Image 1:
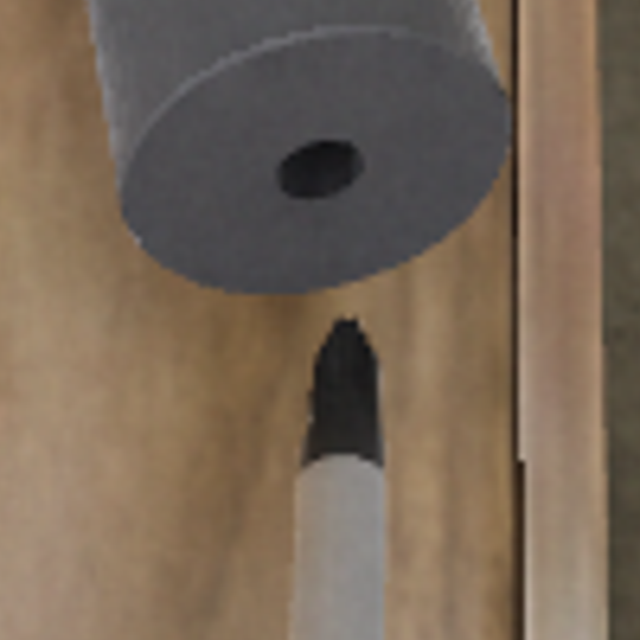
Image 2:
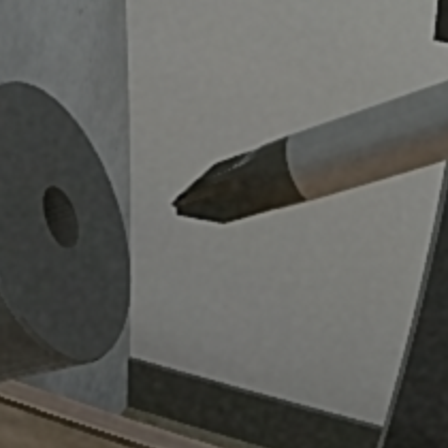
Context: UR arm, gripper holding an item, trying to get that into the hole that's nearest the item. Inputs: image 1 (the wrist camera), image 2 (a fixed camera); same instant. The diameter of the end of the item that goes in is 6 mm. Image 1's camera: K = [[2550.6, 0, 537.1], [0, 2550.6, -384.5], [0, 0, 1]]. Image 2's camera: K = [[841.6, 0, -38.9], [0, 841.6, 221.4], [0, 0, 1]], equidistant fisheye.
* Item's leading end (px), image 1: (346, 322)
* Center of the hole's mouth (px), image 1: (320, 170)
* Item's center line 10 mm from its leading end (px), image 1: (343, 436)
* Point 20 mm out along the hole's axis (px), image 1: (373, 394)
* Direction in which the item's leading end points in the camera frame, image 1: [-0.04, -0.55, 0.83]
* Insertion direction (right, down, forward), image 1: [-0.25, -0.61, 0.75]
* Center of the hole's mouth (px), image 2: (61, 217)
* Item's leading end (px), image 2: (177, 206)
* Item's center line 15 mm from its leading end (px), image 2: (313, 163)
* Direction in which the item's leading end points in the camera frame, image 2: [-0.63, 0.23, 0.74]
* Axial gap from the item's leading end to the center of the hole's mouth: 12 mm
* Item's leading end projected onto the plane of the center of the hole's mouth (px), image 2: (72, 239)
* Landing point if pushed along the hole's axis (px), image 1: (316, 193)
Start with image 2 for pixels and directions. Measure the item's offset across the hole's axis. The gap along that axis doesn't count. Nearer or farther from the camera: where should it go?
nearer
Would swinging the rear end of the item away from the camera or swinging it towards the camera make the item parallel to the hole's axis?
Away
